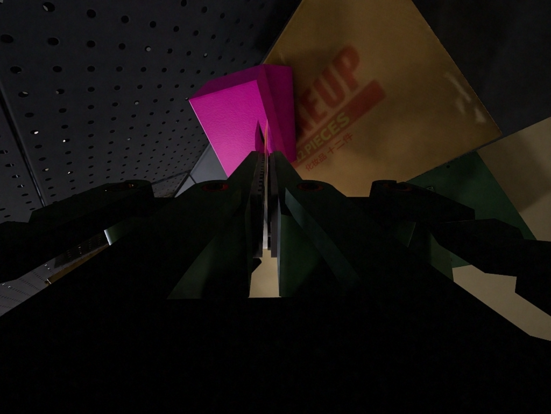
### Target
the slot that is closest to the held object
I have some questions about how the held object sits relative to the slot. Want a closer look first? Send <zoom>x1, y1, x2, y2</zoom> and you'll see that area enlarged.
<zoom>190, 70, 340, 220</zoom>
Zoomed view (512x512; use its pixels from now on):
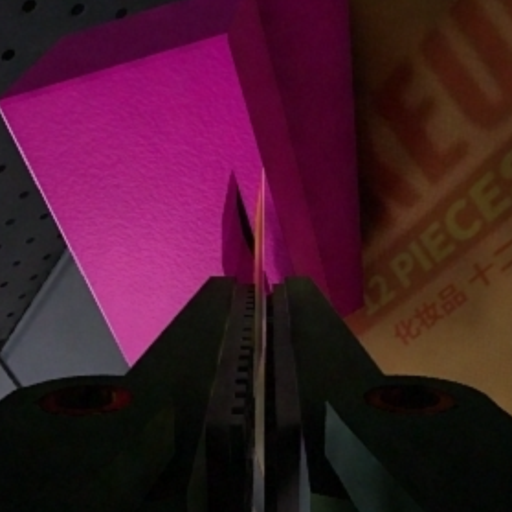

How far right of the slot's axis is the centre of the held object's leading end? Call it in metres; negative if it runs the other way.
0.0063

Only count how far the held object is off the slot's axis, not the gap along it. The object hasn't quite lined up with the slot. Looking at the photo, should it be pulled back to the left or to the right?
It should be pulled back to the left.

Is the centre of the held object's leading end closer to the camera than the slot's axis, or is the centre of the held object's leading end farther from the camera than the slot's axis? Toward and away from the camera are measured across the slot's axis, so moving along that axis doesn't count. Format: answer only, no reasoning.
Closer

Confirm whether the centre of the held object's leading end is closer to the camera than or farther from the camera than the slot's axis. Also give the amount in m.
Closer, 0.0064 m

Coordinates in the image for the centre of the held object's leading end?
[281, 285]

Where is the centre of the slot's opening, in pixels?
[250, 295]

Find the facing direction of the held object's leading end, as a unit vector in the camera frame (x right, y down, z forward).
[-0.02, -0.76, 0.65]

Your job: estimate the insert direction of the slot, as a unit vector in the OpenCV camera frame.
[0.04, -0.70, 0.72]

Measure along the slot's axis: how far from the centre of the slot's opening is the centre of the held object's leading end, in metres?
0.0049 m
